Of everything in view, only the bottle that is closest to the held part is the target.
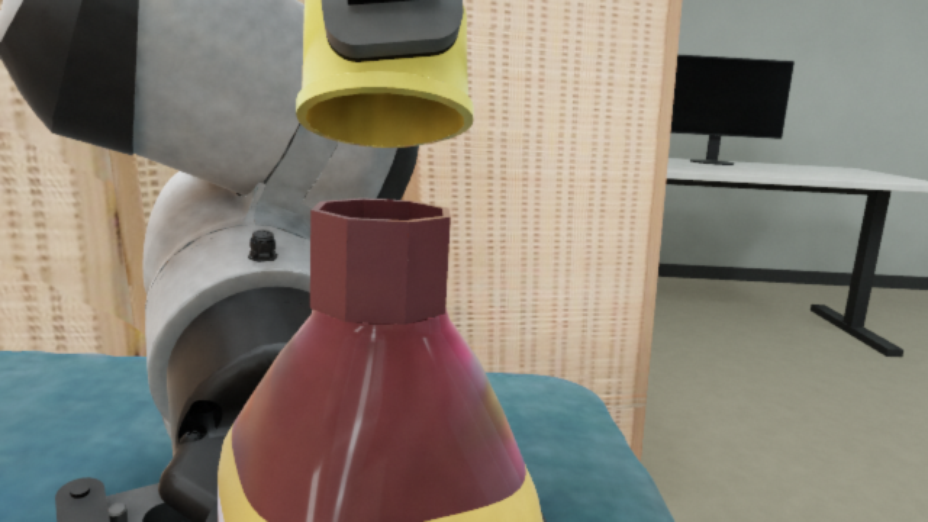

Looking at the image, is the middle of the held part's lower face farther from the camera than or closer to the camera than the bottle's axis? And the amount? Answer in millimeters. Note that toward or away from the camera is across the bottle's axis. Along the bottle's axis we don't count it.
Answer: Closer, 0.7 mm
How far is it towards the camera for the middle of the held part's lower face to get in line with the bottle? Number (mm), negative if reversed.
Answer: -0.7
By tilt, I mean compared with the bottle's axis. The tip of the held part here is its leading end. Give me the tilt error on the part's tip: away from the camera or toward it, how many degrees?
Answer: Toward the camera, 20.7°
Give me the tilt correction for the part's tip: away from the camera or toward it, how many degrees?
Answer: Away from the camera, 20.7°
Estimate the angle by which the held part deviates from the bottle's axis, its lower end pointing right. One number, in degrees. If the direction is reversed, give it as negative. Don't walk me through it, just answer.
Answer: 1.0
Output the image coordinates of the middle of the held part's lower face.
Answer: (385, 124)
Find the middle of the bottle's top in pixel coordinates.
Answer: (383, 208)
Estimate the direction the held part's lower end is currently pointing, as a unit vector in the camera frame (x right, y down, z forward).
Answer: [0.01, 0.99, -0.12]
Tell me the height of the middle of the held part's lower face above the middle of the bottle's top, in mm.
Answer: 16.1 mm
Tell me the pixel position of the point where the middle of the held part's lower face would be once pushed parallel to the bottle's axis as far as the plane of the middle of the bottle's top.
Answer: (383, 209)
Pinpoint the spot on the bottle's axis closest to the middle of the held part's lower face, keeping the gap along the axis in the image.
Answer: (385, 123)
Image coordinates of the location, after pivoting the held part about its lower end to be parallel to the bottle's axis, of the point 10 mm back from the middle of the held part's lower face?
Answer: (387, 68)
